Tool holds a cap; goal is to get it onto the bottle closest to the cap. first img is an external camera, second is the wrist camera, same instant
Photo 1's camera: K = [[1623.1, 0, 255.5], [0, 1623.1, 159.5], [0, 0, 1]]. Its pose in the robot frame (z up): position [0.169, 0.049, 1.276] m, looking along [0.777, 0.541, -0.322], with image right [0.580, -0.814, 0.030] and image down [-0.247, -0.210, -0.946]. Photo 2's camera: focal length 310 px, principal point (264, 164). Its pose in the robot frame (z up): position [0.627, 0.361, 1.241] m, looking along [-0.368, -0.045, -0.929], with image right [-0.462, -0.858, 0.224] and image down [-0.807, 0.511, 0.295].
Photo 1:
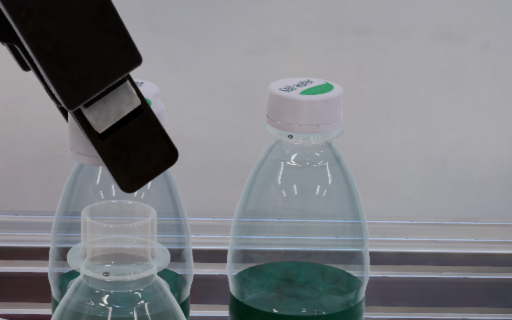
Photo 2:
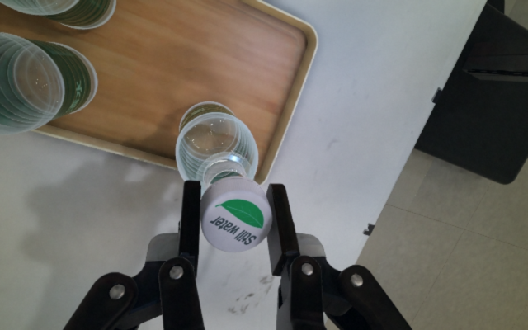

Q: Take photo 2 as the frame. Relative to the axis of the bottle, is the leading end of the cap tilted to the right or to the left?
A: Right
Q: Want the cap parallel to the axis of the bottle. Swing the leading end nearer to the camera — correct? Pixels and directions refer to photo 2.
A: No
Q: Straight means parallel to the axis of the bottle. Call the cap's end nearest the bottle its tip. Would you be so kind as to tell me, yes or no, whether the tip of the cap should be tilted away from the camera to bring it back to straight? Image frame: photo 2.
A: Yes
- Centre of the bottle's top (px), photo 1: (118, 212)
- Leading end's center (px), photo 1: (119, 150)
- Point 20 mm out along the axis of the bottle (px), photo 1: (119, 155)
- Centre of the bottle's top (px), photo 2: (228, 190)
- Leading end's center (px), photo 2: (234, 206)
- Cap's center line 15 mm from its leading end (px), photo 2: (237, 223)
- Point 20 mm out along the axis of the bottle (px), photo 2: (233, 205)
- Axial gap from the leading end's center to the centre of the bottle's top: 21.8 mm
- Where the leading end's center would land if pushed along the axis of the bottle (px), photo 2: (228, 190)
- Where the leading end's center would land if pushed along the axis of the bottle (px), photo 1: (118, 212)
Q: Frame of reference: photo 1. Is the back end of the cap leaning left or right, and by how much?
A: Left, 4°
